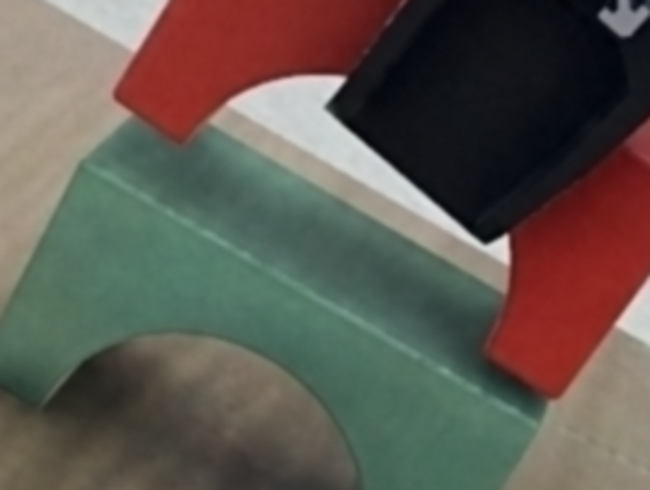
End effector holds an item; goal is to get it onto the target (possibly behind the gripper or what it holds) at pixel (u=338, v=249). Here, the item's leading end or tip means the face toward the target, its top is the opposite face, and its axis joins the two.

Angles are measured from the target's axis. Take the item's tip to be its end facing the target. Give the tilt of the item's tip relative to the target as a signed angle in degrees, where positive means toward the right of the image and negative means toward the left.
-5°
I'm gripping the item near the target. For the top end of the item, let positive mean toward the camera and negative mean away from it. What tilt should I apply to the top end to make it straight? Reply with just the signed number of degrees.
-2
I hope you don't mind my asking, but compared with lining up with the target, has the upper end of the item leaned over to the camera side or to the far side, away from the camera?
Camera side
